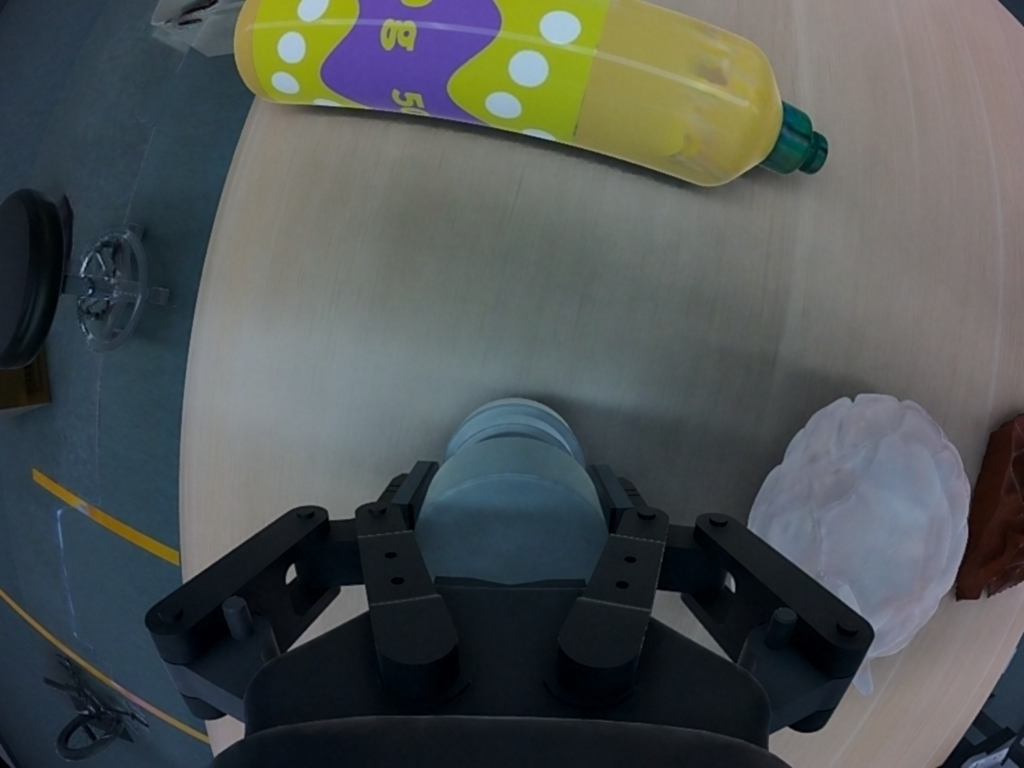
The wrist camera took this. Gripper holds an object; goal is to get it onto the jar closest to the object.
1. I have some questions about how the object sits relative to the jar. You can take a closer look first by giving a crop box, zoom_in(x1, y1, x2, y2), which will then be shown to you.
zoom_in(390, 390, 670, 670)
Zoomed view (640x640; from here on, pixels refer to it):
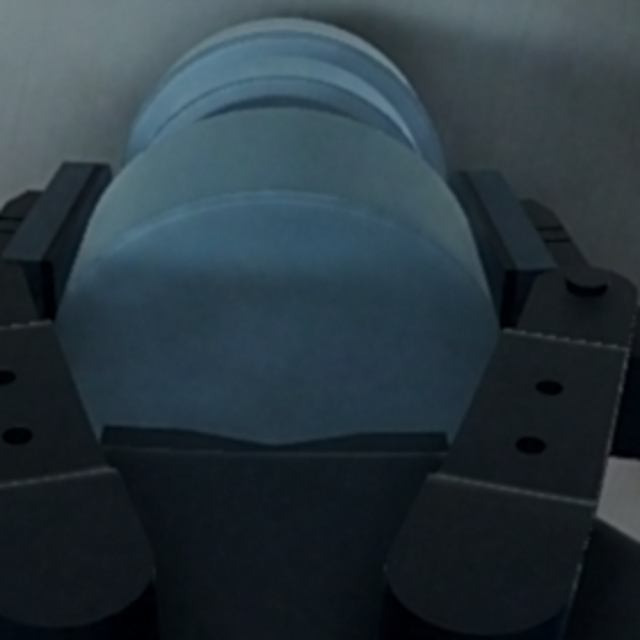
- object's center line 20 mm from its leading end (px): (276, 380)
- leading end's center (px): (278, 289)
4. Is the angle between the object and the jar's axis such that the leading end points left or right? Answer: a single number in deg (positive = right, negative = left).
-1
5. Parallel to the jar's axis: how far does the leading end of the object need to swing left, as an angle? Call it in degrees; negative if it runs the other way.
-1
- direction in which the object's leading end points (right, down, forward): [0.01, -0.29, 0.96]
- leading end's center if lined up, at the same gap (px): (279, 246)
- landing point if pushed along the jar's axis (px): (279, 271)
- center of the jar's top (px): (280, 231)
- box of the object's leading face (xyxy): [80, 107, 475, 437]
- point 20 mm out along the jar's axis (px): (277, 281)
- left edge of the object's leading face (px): (80, 276)
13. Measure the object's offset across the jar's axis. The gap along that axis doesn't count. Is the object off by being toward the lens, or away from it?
Away from the lens, 6 mm.
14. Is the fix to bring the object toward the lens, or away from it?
Toward the lens, 6 mm.
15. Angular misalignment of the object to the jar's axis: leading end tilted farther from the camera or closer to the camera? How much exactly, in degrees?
closer, 12°
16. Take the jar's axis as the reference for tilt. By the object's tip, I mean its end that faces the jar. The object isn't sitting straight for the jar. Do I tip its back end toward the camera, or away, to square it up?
Toward
